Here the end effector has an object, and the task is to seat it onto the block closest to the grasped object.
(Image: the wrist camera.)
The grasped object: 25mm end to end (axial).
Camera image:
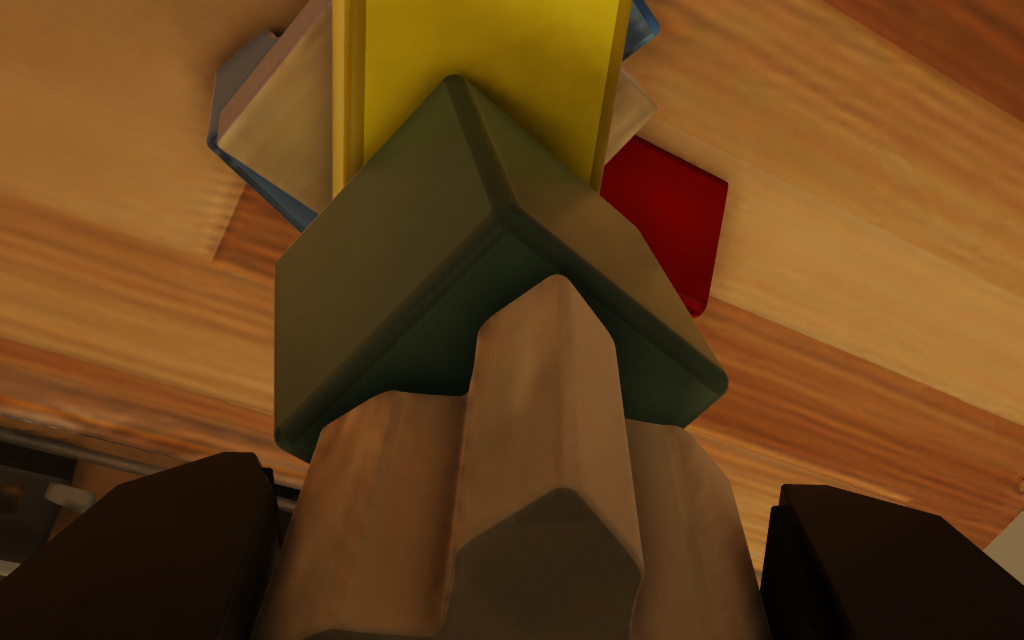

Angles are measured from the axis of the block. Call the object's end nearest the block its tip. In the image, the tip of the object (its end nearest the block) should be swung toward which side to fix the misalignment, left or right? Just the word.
left
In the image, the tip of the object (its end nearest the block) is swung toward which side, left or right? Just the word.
right
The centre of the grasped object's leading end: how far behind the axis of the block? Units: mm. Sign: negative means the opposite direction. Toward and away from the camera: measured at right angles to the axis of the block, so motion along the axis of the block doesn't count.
0
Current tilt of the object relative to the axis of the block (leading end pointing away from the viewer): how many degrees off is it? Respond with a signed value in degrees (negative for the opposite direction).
9
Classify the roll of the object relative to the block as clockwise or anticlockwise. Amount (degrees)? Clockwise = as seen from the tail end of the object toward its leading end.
9 degrees clockwise
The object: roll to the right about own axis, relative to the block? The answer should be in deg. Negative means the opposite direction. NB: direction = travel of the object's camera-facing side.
9
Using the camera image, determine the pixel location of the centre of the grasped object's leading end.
x=525, y=458
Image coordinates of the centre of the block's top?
x=512, y=419
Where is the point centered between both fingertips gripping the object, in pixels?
x=523, y=588
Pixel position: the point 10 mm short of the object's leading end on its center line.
x=523, y=541
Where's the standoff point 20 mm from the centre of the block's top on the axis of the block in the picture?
x=566, y=604
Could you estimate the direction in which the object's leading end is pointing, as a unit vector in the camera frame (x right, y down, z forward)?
[0.03, -0.47, 0.88]
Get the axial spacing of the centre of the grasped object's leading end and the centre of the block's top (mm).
5
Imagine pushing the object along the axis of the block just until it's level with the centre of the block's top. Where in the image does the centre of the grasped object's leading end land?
x=513, y=417
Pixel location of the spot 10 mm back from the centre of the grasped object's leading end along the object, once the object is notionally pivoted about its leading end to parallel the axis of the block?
x=552, y=550
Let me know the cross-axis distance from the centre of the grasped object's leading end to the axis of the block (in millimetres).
0
